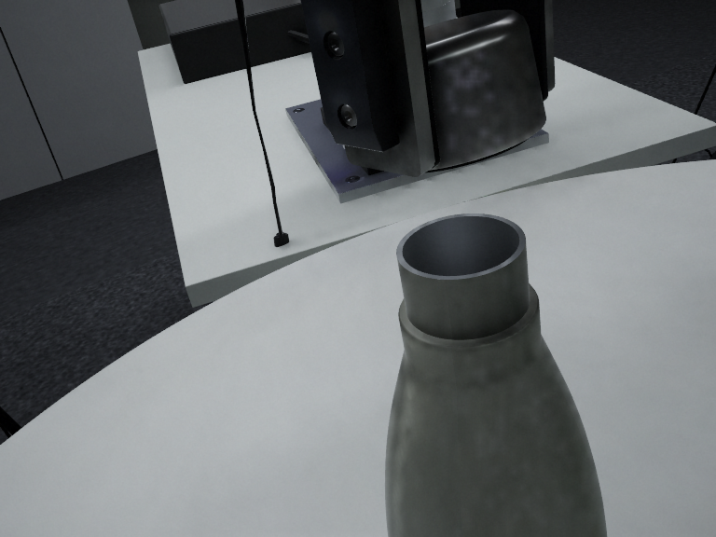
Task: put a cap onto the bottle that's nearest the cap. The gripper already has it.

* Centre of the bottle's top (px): (460, 244)
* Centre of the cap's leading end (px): (461, 145)
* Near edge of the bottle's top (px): (463, 278)
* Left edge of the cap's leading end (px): (380, 167)
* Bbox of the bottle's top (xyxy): [396, 213, 526, 279]
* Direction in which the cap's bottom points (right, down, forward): [0.29, 0.89, 0.36]
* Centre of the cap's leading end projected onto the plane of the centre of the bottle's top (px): (472, 240)
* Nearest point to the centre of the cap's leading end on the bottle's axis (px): (448, 149)

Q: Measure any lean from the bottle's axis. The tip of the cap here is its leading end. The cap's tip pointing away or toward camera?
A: toward

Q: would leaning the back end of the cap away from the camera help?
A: no

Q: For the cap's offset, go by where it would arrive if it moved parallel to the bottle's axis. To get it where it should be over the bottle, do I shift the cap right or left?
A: left

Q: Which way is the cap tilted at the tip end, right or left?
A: Right
